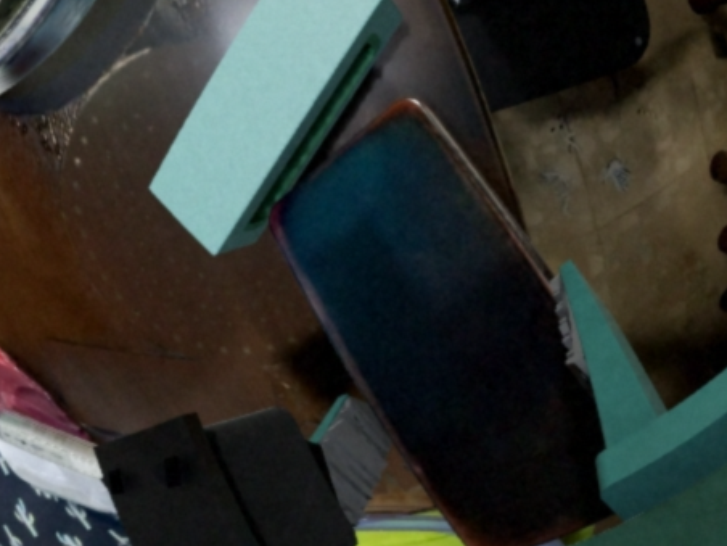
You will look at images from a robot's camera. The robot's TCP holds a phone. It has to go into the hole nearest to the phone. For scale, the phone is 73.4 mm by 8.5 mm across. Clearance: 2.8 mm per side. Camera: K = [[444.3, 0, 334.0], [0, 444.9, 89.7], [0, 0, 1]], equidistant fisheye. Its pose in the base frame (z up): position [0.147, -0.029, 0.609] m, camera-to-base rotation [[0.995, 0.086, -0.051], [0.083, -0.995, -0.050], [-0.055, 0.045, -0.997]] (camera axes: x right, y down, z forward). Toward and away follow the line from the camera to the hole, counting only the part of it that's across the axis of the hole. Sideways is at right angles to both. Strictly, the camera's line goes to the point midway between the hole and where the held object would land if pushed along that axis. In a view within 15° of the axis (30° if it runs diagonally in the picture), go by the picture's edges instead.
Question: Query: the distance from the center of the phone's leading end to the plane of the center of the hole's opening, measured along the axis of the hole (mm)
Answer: 11.5 mm

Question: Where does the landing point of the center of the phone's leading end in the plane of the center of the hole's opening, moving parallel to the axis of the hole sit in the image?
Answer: [309, 137]

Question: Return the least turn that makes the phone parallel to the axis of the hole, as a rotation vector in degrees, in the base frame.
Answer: [0, 13, 17]

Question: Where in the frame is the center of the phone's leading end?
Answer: [334, 155]

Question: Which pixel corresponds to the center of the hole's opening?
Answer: [312, 138]

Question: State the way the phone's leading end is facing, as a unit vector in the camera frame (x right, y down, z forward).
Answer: [-0.48, -0.72, 0.50]

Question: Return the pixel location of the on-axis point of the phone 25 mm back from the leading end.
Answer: [371, 215]

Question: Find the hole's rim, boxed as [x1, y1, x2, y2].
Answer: [247, 41, 377, 224]

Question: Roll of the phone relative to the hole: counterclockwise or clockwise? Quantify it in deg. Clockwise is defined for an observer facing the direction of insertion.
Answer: counterclockwise, 4°

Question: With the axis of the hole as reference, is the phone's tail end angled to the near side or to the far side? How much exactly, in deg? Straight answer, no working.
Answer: near side, 8°

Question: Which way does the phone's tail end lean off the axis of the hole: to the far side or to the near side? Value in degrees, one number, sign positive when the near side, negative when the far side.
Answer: 8

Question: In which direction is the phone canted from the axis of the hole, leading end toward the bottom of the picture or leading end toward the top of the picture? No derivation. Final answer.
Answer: up

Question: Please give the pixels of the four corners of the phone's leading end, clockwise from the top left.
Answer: [266, 208], [400, 91], [409, 96], [279, 208]

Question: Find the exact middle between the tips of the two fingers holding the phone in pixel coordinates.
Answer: [467, 371]

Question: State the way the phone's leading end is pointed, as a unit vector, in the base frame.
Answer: [-0.57, 0.65, -0.51]
